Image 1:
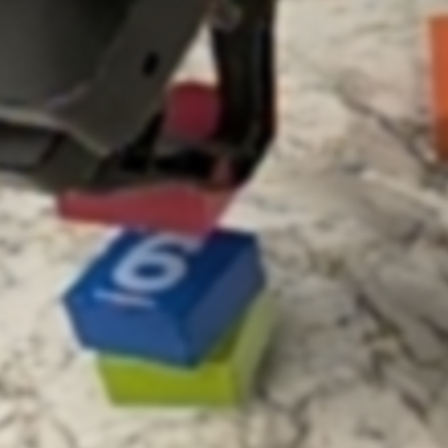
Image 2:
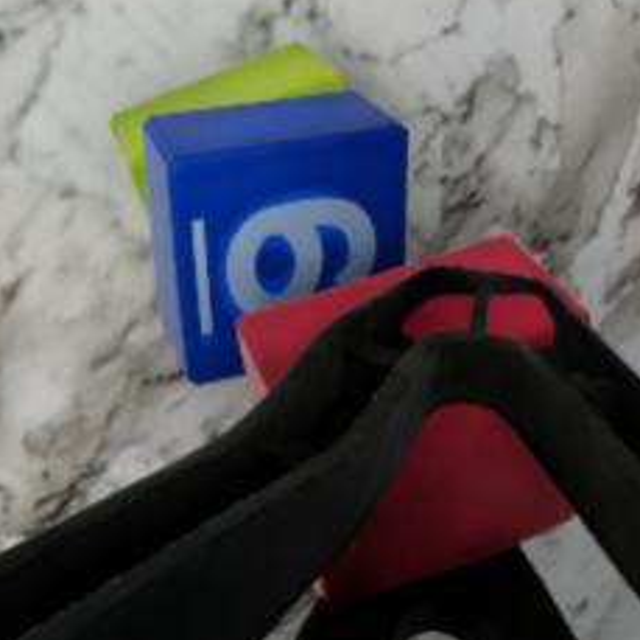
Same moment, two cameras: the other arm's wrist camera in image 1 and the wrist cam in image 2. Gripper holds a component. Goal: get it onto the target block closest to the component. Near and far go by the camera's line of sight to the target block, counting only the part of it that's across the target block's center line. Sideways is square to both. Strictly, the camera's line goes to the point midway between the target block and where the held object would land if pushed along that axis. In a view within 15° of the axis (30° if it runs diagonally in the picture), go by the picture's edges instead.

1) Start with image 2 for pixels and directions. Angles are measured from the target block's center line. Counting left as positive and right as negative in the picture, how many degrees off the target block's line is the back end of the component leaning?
4°
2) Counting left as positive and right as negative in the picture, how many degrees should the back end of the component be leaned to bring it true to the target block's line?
-4°
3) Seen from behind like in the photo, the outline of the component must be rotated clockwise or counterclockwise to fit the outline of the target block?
clockwise
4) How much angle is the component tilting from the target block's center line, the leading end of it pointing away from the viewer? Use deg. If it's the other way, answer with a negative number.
-4
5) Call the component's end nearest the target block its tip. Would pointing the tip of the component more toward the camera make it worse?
Yes
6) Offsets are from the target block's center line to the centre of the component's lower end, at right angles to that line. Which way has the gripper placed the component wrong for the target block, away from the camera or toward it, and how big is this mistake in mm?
Away from the camera, 5.7 mm.
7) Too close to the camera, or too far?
Too far.
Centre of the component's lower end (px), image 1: x=165, y=182
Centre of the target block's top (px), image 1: x=157, y=262
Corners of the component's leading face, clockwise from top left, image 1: x=129, y=132, x=272, y=148, x=206, y=241, x=57, y=223
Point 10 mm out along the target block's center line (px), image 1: x=147, y=225
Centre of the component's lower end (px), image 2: x=388, y=384
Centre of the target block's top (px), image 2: x=298, y=260
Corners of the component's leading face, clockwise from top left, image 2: x=232, y=313, x=510, y=228, x=509, y=434, x=279, y=521
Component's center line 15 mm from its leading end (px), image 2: x=454, y=479
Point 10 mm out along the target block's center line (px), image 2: x=330, y=301
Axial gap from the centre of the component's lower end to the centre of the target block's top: 20.2 mm
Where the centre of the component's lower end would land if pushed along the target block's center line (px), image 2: x=316, y=295
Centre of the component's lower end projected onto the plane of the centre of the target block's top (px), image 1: x=185, y=259
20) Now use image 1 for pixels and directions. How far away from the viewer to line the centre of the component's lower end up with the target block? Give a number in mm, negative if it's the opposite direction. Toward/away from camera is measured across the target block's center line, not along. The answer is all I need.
+1.9
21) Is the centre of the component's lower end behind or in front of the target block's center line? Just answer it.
In front
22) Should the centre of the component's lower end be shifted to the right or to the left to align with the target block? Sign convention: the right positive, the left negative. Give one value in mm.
-5.4
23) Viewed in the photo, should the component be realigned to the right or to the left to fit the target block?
Left
